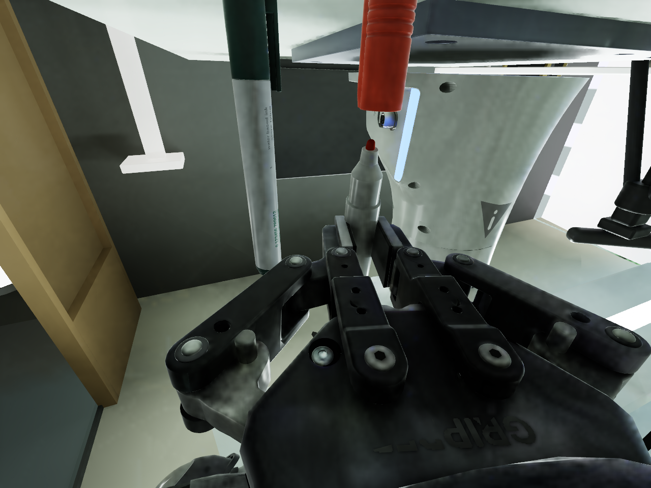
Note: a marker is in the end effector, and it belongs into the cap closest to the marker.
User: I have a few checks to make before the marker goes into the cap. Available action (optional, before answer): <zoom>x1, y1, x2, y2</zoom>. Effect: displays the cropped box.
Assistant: <zoom>310, 60, 450, 200</zoom>
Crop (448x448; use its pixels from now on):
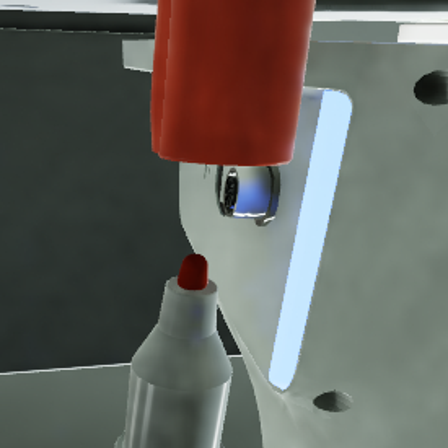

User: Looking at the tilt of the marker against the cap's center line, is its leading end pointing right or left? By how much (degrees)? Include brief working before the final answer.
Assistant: Leading end at (196, 255)
20 mm back along its center line: (178, 390)
If it were straight, that would be at (183, 401)
The difference has a component of 6.2 px left
At about 6.97 px/mm, that's 6.2 / 6.97 = 0.9 mm
Its back end leans asin(0.9 / 20) = 3° that way, so its leading end points right
Answer: right, 3°

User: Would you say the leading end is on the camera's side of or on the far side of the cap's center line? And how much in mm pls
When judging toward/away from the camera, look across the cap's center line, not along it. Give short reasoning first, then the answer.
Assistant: Leading end at (196, 255), cap at (223, 157)
Gap along the axis ≈ 11.6 mm
Pushed straight in, it lands at (204, 158)
Its miss has a component of 1.3 px towards the camera
Scale that way ≈ 0.8 px/mm
Offset = 1.3 / 0.8 = 1.6 mm
Answer: camera's side, 1.6 mm

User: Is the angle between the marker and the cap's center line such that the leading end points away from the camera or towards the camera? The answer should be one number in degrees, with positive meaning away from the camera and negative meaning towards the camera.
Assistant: -11
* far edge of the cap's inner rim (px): (223, 152)
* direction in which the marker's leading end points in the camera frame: [0.02, -0.75, -0.66]
